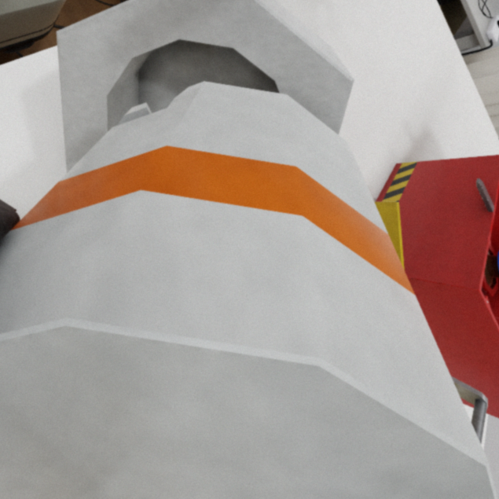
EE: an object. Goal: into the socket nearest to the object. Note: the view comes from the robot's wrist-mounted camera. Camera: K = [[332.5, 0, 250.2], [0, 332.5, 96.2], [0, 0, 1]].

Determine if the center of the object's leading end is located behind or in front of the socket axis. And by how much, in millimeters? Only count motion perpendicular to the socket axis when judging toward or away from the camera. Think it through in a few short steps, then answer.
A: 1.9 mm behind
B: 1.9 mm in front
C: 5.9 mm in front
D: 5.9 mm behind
Leading end at (226, 210), socket at (197, 132)
Gap along the axis ≈ 40.2 mm
Pushed straight in, it lands at (241, 130)
Its miss has a component of 14.9 px toward the viewer
Scale that way ≈ 2.54 px/mm
Offset = 14.9 / 2.54 = 5.9 mm
Answer: C
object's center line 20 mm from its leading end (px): (212, 287)
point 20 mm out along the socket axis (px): (183, 164)
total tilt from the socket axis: 1°
